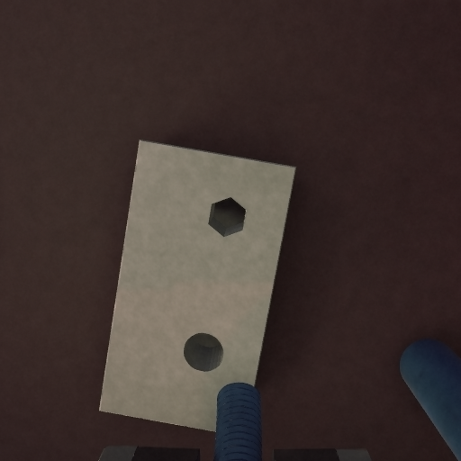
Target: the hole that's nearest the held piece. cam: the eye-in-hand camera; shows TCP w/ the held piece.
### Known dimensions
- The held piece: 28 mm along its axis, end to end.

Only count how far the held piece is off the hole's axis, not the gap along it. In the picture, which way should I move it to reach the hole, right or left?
left
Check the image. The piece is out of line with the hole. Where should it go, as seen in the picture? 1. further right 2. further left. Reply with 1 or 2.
2
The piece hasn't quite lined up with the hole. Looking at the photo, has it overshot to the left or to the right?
It has overshot to the right.
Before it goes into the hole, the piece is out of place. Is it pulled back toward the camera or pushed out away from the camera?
Pulled back
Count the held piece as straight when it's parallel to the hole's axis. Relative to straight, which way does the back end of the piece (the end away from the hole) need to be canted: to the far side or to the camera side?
Camera side
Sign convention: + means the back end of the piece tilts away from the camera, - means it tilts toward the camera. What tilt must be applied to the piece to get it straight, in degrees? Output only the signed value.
-24
